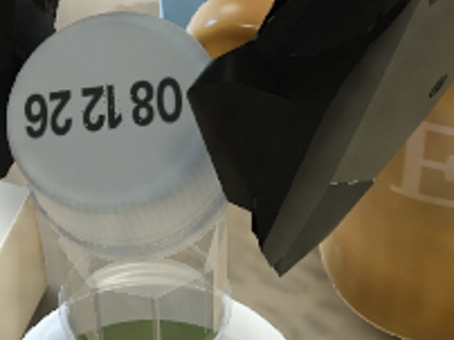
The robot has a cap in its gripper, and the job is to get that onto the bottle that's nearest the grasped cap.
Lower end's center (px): (135, 161)
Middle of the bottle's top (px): (141, 231)

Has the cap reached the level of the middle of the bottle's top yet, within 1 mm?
No
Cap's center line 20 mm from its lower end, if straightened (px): (128, 62)
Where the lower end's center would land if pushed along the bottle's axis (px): (140, 228)

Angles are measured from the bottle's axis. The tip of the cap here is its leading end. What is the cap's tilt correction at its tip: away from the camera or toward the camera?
The tip needs 22.1° toward the camera.

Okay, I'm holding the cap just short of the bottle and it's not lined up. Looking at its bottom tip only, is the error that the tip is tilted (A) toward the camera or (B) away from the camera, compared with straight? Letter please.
B

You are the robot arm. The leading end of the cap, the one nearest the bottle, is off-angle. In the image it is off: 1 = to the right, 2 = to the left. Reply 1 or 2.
1

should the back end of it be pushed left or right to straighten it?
right

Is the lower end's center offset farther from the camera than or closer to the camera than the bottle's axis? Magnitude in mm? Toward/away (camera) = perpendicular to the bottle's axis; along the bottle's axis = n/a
Farther, 0.6 mm
